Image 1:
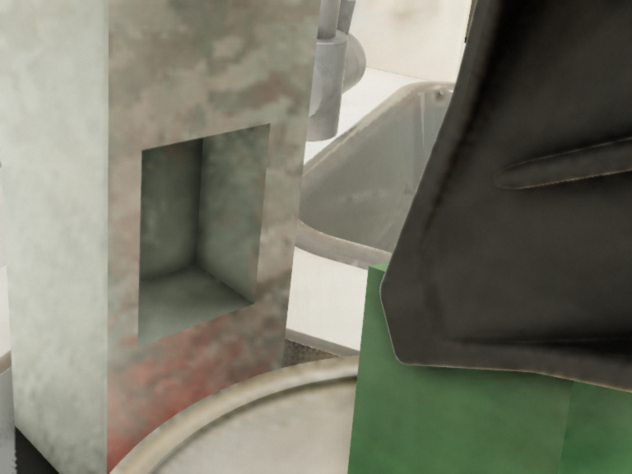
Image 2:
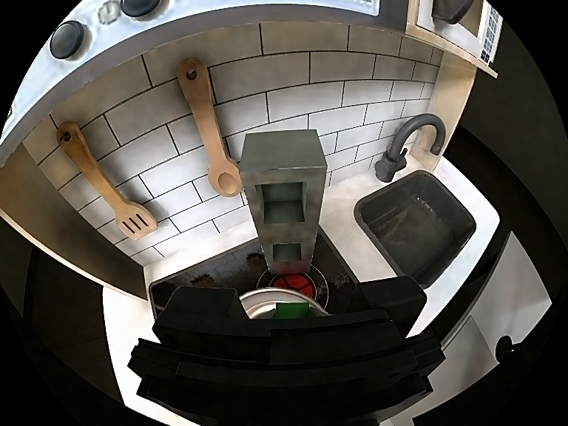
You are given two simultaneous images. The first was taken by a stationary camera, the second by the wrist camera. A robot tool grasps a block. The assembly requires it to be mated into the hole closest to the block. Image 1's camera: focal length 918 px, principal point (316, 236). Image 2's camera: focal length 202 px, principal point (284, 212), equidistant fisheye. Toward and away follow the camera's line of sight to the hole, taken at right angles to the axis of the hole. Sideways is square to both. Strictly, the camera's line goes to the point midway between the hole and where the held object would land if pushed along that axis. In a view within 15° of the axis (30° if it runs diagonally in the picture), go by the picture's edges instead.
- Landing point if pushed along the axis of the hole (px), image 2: (287, 253)
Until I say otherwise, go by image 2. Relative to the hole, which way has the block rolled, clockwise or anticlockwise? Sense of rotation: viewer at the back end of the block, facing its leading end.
Clockwise
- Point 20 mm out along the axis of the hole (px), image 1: (267, 275)
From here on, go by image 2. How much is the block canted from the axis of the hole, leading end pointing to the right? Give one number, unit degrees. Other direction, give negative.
1
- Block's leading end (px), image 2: (290, 310)
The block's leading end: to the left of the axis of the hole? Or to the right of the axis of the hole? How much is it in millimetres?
0.2 mm right
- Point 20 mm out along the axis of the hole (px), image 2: (287, 272)
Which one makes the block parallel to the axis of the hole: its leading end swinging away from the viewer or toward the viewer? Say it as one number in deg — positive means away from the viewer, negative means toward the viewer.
-10
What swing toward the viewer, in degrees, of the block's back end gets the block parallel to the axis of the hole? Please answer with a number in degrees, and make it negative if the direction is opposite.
-10
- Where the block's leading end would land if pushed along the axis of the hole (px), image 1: (205, 234)
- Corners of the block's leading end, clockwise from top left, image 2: (276, 302), (308, 302), (301, 316), (274, 316)
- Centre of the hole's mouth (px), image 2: (286, 253)
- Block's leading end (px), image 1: (411, 366)
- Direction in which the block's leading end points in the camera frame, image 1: [-0.68, -0.23, 0.70]
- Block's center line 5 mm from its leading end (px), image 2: (290, 315)
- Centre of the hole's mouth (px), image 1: (204, 234)
